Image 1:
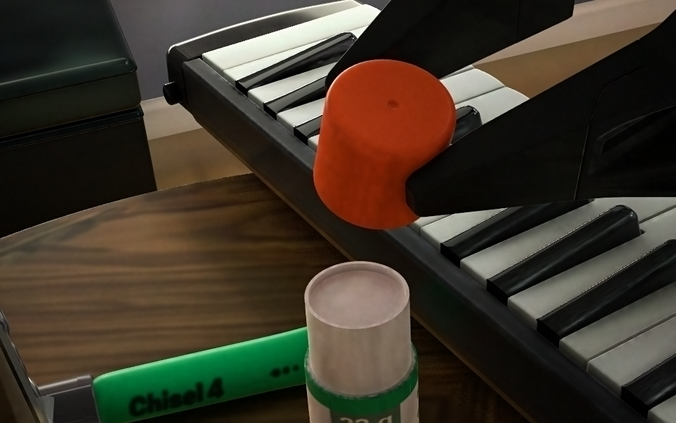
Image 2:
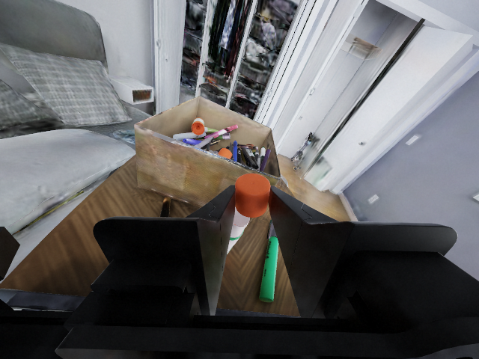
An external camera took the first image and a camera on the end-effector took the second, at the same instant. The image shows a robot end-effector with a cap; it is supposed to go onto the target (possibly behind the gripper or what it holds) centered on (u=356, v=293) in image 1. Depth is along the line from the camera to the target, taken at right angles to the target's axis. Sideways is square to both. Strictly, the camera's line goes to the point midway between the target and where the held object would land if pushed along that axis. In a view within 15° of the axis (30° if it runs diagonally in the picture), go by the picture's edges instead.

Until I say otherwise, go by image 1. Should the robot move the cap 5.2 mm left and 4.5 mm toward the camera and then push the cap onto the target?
Not yet. Tilt the cap's upper end 9° left and 18° away from the camera, pivoting on its lower end. Then make that move, and push it straight on.
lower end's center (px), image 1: [375, 179]
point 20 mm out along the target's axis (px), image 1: [352, 219]
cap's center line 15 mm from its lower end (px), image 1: [385, 132]
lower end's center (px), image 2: [251, 204]
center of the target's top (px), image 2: [238, 215]
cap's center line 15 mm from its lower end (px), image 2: [252, 191]
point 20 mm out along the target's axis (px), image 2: [246, 203]
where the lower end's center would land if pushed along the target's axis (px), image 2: [239, 222]
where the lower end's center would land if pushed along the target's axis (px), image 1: [379, 279]
